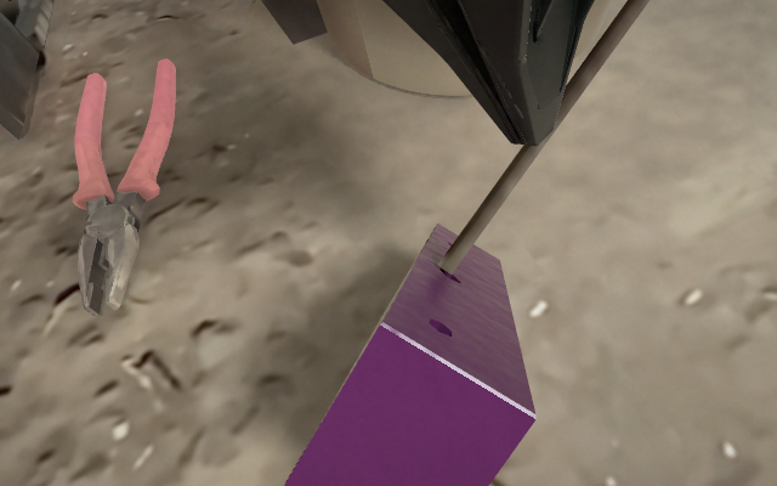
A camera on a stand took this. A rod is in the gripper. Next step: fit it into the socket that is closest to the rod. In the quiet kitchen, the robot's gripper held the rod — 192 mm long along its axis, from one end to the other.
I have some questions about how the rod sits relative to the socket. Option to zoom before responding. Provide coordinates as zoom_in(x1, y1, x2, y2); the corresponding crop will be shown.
zoom_in(390, 170, 520, 300)
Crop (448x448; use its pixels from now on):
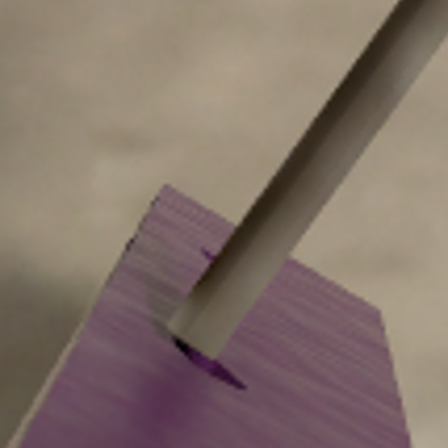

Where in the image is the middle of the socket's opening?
(211, 366)

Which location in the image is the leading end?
(185, 340)

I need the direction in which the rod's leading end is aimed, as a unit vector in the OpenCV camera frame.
[-0.57, 0.81, 0.11]

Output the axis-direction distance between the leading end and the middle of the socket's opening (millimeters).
1.0 mm

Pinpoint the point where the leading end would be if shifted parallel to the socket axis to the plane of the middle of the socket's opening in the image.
(179, 350)

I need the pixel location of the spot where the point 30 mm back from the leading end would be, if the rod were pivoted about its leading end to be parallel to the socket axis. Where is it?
(390, 5)

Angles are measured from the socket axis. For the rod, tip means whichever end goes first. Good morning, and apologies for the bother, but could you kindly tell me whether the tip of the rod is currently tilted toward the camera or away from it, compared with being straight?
Toward

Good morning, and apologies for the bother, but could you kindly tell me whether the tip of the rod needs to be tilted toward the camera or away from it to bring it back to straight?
Away

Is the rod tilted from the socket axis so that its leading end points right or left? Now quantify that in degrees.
Left, 4°

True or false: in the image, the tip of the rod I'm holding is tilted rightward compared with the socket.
False

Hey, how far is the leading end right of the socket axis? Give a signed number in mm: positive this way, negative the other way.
-2.7

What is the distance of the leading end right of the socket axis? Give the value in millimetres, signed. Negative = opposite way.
-2.7
